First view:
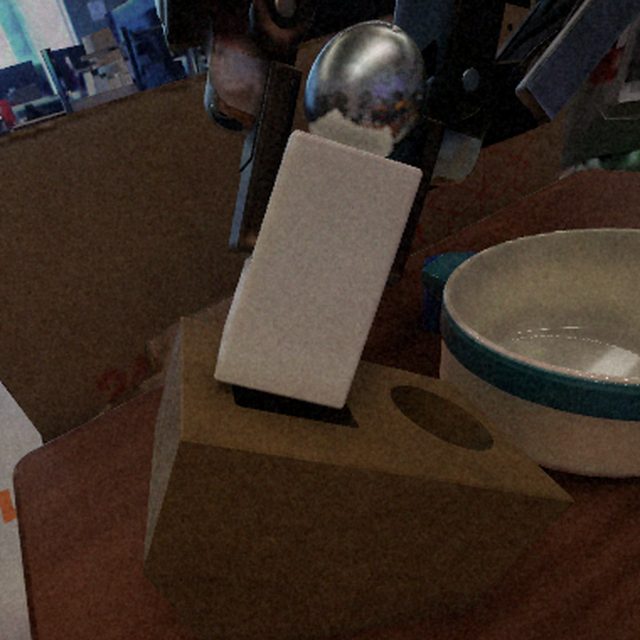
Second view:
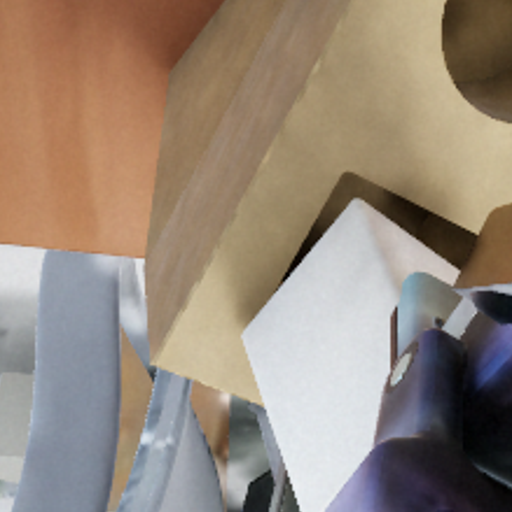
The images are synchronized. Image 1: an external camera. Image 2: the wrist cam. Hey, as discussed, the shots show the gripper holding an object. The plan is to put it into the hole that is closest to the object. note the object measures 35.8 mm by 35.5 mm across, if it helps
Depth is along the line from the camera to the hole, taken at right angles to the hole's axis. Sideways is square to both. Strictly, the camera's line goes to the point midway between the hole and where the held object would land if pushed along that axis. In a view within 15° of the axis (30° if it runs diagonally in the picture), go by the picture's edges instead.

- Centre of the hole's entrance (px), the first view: (286, 382)
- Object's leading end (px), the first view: (276, 368)
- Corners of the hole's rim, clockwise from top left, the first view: (223, 342), (323, 365), (361, 429), (235, 405)
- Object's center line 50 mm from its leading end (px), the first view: (335, 185)
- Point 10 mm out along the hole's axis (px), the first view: (298, 353)
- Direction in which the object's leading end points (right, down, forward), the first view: [-0.26, 0.84, 0.48]
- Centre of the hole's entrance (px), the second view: (378, 289)
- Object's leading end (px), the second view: (367, 313)
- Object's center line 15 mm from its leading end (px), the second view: (382, 352)
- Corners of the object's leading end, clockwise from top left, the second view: (355, 193), (492, 293), (377, 420), (237, 334)
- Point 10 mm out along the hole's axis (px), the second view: (392, 311)
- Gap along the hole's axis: 3 mm
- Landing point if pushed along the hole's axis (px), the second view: (363, 306)
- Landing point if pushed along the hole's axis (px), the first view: (272, 377)
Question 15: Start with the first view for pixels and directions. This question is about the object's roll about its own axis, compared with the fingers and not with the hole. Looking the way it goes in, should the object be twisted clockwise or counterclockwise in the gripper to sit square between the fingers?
It should be twisted counterclockwise in the gripper.
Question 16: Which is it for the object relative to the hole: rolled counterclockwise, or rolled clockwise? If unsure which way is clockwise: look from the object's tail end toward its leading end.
Clockwise
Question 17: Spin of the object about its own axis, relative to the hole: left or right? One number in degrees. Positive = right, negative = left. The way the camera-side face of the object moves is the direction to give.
-9
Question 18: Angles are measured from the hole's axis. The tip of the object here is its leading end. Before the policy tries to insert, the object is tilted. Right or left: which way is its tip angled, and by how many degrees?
Right, 3 degrees
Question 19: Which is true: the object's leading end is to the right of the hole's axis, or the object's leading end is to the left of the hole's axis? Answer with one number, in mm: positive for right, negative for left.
-5
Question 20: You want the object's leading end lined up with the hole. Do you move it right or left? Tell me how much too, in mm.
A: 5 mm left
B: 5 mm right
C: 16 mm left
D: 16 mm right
B
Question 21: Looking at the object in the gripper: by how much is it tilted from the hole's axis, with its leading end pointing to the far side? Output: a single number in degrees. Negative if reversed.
-1
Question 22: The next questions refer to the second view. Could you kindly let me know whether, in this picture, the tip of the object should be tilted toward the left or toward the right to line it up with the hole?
The tip should be tilted toward the left.
